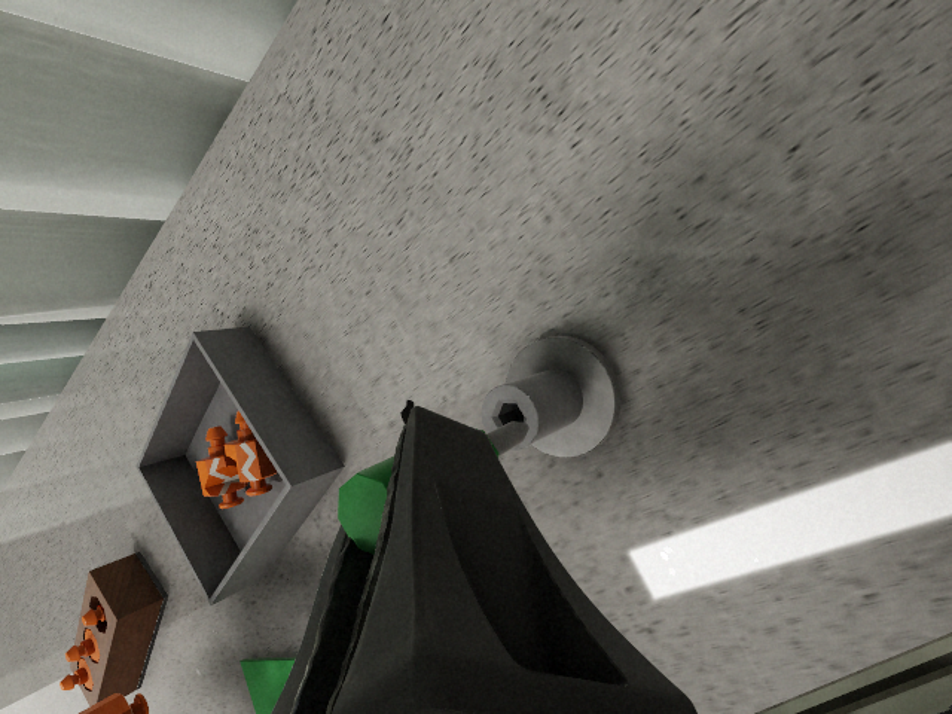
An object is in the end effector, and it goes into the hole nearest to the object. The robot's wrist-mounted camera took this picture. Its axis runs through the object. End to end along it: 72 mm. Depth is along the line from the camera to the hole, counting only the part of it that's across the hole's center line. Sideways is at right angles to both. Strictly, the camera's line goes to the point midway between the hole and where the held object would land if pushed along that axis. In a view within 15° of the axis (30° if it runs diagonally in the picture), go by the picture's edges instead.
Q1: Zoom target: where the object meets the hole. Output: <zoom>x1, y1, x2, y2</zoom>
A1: <zoom>450, 300, 620, 470</zoom>
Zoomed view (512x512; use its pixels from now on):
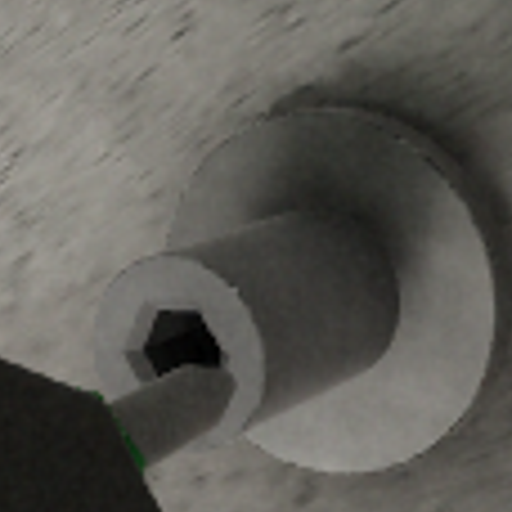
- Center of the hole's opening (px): (175, 354)
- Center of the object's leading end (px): (223, 383)
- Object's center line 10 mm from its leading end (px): (178, 408)
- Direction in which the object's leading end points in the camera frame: [0.50, -0.14, 0.85]
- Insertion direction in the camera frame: [0.57, -0.13, 0.81]
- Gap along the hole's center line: 8.0 mm
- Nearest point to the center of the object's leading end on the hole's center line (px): (135, 370)
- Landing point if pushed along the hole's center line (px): (262, 365)
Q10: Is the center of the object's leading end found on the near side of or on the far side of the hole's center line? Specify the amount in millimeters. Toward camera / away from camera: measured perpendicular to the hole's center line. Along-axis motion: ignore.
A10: Near side, 9.6 mm
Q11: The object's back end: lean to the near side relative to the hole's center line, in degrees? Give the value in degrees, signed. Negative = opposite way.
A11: +4
